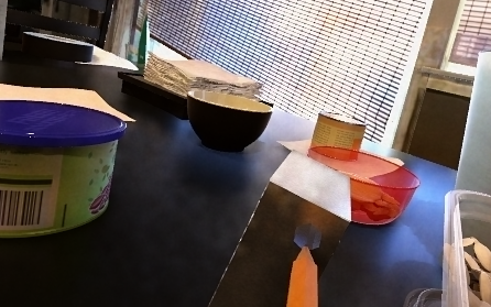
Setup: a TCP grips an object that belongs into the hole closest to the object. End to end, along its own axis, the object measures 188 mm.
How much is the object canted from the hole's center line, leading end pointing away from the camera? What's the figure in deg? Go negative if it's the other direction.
5
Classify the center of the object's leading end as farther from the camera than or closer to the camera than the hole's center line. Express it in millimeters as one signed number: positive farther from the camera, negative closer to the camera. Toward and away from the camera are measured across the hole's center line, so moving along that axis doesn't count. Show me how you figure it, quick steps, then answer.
Leading end at (305, 244), hole at (307, 237)
Gap along the axis ≈ 0.7 mm
Pushed straight in, it lands at (305, 243)
Its miss has a component of 7.1 px farther from the camera
Scale that way ≈ 2.78 px/mm
Offset = 7.1 / 2.78 = 2.6 mm
=> 2.6
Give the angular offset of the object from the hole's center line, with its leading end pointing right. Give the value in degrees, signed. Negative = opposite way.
-5
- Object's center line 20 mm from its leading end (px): (303, 277)
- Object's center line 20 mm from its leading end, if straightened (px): (296, 281)
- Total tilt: 7°
